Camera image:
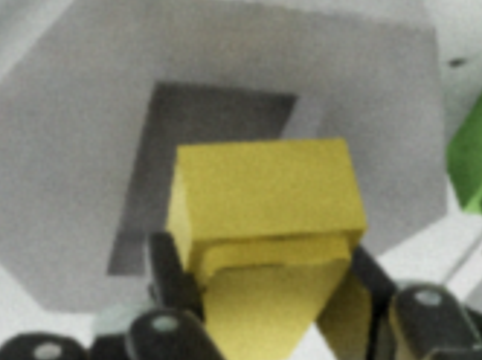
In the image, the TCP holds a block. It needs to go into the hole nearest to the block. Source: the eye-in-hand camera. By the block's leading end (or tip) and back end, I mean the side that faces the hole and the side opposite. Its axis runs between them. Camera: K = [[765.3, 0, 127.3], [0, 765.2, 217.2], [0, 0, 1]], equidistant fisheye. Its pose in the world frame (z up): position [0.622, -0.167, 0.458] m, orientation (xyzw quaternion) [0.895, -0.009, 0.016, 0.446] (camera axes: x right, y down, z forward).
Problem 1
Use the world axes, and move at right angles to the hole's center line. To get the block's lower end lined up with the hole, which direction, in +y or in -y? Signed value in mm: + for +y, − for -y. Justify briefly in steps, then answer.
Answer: Move right ≈ -6.4 mm, along [0.98, 0.18, 0.00]
Move away from the camera ≈ 0.2 mm, along [0.18, -0.98, 0.00]
y: -6.4 × 0.18 + 0.2 × -0.98 = -1.3 mm
Answer: -1.3
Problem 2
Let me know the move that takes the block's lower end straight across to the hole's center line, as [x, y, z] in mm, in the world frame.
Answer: [-6.3, -1.3, 0.0]
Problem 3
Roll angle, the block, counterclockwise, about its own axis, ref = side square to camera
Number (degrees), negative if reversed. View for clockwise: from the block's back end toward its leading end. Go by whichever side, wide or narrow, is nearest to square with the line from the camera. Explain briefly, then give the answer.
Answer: Across its leading end, its midline runs from (166, 228) to (307, 219)
Square to the camera, that would run from (167, 236) to (309, 211)
So it's rolled about 13° clockwise
Answer: -13
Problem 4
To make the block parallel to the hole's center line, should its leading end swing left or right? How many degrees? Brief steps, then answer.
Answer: Leading end at (238, 223)
20 mm back along its center line: (252, 308)
If it were straight, that would be at (249, 302)
The difference has a component of 2.1 px right
At about 4.83 px/mm, that's 2.1 / 4.83 = 0.4 mm
Its back end leans asin(0.4 / 20) = 1° that way, so its leading end points left
Answer: Right, 1°
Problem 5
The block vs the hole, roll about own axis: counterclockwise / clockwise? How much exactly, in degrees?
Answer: Counterclockwise, 8°
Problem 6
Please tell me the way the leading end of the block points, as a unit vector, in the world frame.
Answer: [-0.05, 0.15, -0.99]
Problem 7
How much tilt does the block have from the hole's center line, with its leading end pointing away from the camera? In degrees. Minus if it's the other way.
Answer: -9
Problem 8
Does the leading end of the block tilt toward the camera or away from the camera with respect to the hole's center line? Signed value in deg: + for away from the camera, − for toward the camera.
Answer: -9
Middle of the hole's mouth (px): (205, 198)
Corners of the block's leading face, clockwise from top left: (178, 145), (345, 137), (279, 278), (157, 287)
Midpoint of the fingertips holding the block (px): (242, 265)
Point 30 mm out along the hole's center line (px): (219, 313)
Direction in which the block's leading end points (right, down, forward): [-0.09, -0.88, 0.48]
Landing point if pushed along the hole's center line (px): (233, 193)
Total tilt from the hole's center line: 9°
